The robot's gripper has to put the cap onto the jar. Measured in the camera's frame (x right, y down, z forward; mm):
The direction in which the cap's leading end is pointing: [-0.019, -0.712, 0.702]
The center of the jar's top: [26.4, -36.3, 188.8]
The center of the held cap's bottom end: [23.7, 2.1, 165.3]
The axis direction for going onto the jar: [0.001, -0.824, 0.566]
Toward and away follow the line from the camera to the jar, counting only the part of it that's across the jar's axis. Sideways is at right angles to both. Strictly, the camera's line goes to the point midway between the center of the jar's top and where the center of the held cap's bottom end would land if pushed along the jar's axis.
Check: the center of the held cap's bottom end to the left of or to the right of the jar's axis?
Left

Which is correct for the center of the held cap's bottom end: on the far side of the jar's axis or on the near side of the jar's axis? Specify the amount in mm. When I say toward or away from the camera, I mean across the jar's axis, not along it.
1.8 mm to the far side

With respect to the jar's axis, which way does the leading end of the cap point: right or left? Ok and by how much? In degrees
2.9° left

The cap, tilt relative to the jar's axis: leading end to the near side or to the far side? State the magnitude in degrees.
9.7° to the far side
